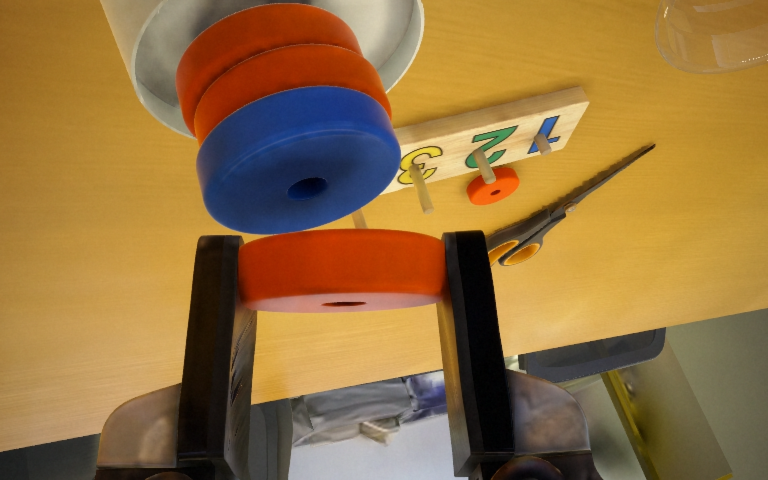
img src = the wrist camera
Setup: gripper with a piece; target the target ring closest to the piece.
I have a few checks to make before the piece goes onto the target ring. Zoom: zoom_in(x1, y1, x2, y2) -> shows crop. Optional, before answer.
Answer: zoom_in(40, 0, 500, 460)
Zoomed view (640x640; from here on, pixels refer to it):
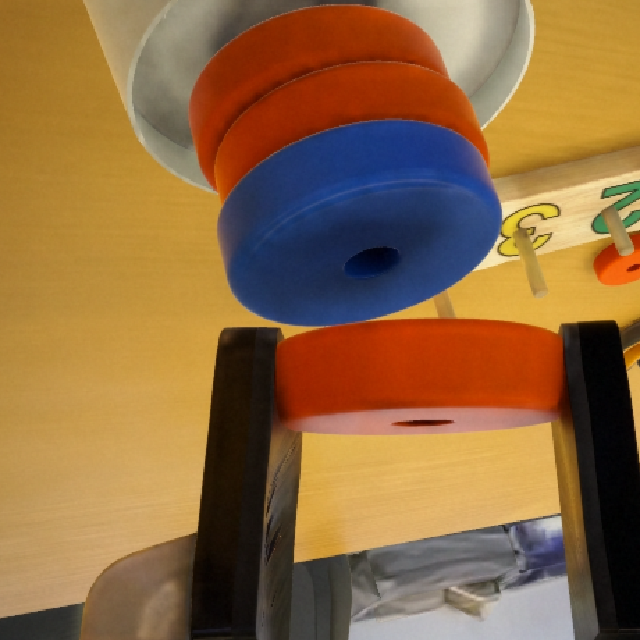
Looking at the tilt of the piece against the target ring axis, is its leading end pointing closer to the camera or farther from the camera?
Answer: closer
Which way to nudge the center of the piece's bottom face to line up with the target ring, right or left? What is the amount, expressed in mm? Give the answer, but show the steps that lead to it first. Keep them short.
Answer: Leading end at [420, 344], target ring at [373, 263]
Gap along the axis ≈ 13.8 mm
Pushed straight on, it lands at [390, 252]
Its miss has a component of 20.2 px right
Scale that way ≈ 7.58 px/mm
Offset = 20.2 / 7.58 = 2.7 mm
So: 2.7 mm left
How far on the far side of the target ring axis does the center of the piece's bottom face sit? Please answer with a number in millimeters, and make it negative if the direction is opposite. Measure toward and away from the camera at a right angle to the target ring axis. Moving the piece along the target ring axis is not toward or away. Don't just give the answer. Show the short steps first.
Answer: Leading end at [420, 344], target ring at [373, 263]
Gap along the axis ≈ 13.8 mm
Pushed straight on, it lands at [390, 252]
Its miss has a component of 5.1 px closer to the camera
Scale that way ≈ 3.55 px/mm
Offset = 5.1 / 3.55 = 1.4 mm
So: -1.4
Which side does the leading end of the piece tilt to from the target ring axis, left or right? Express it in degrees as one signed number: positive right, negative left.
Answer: 16
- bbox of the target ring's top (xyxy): [234, 181, 504, 331]
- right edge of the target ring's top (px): [506, 222]
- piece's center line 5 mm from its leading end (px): [421, 384]
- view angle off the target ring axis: 62 degrees
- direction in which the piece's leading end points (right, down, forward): [-0.04, -0.98, 0.18]
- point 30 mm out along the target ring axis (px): [438, 473]
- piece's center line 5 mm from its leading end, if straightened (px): [432, 380]
